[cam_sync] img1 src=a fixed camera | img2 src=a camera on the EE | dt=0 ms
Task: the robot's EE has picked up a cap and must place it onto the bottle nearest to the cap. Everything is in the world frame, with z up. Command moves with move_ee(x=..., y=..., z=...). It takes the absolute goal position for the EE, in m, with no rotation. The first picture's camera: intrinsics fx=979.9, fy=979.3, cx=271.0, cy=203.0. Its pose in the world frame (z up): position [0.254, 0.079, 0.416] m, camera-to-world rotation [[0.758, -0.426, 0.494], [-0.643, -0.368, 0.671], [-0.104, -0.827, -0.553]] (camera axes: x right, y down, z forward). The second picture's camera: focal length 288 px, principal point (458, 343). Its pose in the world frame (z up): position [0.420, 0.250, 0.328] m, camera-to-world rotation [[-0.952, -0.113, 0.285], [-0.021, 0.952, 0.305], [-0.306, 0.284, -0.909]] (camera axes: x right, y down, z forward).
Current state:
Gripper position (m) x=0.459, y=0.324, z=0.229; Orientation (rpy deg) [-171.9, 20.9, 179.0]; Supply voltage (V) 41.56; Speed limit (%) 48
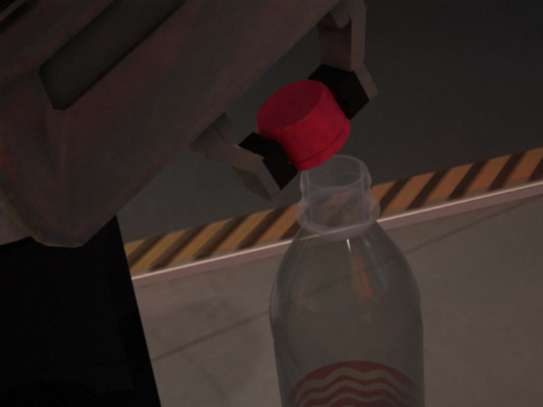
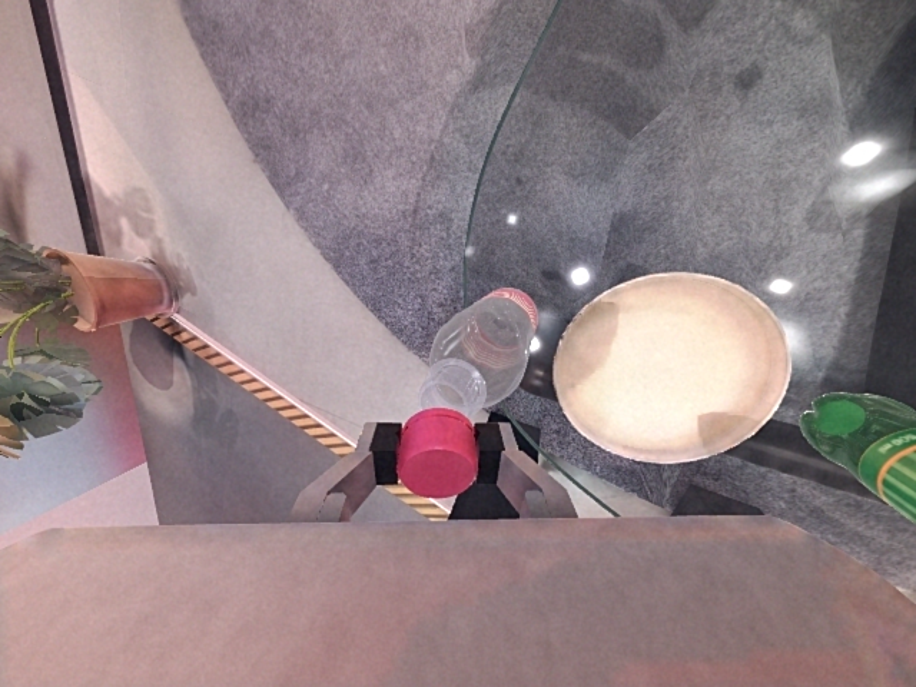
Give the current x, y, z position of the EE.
x=0.459, y=0.324, z=0.229
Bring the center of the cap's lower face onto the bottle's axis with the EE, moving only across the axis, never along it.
move_ee(x=0.462, y=0.316, z=0.229)
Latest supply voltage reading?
41.56 V
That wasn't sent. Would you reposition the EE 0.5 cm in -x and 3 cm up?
move_ee(x=0.454, y=0.324, z=0.259)
